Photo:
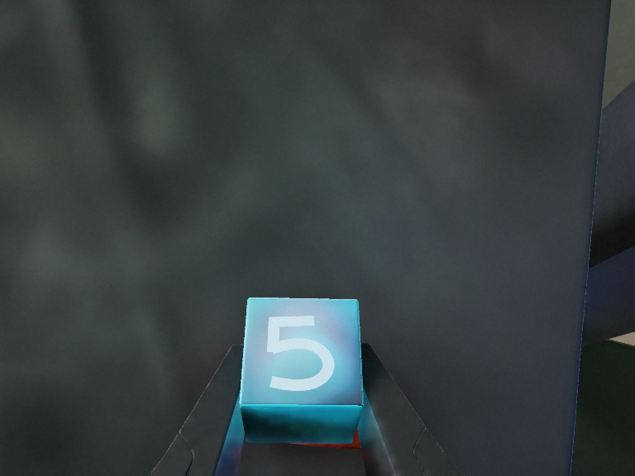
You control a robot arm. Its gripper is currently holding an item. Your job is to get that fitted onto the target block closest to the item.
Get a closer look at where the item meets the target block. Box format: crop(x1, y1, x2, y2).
crop(150, 246, 380, 476)
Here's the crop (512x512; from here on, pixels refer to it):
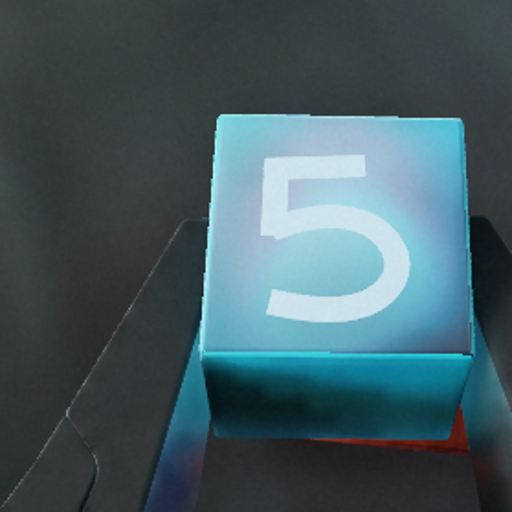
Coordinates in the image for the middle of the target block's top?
(374, 331)
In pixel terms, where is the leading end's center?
(333, 325)
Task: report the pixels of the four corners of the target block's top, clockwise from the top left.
(280, 211), (488, 234), (473, 457), (253, 434)
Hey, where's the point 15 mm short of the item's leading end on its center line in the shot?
(336, 280)
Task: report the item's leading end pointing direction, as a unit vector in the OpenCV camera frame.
[-0.05, 0.59, 0.81]
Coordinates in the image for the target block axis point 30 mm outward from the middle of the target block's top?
(400, 314)
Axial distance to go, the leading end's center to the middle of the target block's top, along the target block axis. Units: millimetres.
Can't tell exactly from nearly end-on: roughly 0 to 19 mm. A look from the side would settle it.
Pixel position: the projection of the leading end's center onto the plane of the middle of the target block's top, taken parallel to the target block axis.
(329, 330)
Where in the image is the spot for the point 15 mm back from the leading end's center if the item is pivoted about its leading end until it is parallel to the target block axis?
(342, 317)
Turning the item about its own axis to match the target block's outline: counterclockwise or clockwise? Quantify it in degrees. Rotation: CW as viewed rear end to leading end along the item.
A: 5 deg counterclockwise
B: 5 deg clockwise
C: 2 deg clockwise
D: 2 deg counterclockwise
B
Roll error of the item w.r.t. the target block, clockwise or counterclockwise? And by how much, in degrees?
Counterclockwise, 5 deg
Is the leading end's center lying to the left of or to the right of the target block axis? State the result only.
Left
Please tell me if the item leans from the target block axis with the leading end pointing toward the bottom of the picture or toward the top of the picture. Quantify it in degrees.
Down, 17 deg
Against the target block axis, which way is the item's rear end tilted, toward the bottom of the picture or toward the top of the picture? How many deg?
Up, 17 deg
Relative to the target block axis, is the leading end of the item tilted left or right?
Right
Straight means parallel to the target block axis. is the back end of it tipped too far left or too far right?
left
